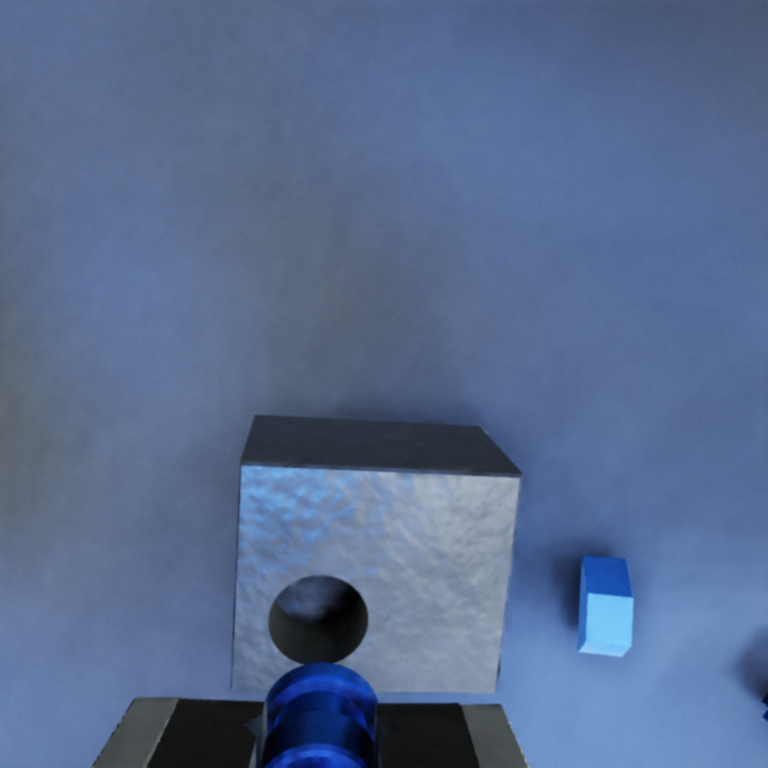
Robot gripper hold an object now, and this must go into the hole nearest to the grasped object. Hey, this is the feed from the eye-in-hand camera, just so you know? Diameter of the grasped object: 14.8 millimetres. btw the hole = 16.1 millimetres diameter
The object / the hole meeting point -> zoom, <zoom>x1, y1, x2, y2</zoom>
<zoom>190, 478, 480, 768</zoom>
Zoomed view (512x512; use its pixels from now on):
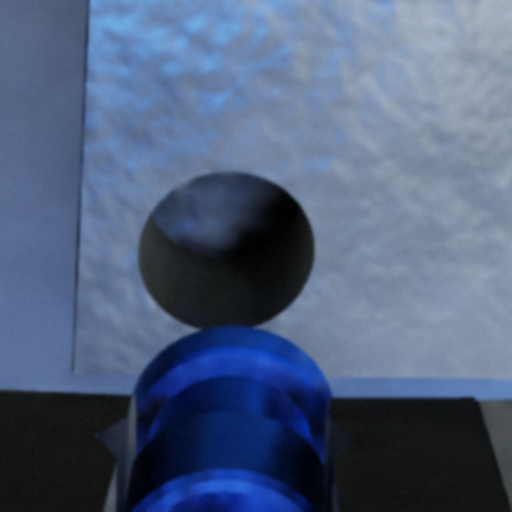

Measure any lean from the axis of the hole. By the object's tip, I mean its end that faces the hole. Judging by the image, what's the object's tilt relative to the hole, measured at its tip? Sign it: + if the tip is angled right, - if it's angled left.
3°

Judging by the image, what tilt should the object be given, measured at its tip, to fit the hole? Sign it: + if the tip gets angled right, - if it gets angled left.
-3°

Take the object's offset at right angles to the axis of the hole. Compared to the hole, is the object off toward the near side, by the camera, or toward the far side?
Toward the near side, 1.6 mm.

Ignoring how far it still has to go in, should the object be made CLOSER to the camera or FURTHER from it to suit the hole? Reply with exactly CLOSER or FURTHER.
FURTHER
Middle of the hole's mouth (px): (226, 252)
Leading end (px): (232, 414)
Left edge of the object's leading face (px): (129, 417)
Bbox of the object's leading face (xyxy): [129, 321, 335, 504]
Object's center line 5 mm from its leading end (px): (229, 460)
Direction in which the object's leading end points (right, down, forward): [-0.04, -0.18, 0.98]
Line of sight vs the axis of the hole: 29°
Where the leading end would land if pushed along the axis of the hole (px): (228, 237)
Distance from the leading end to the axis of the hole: 1.6 mm
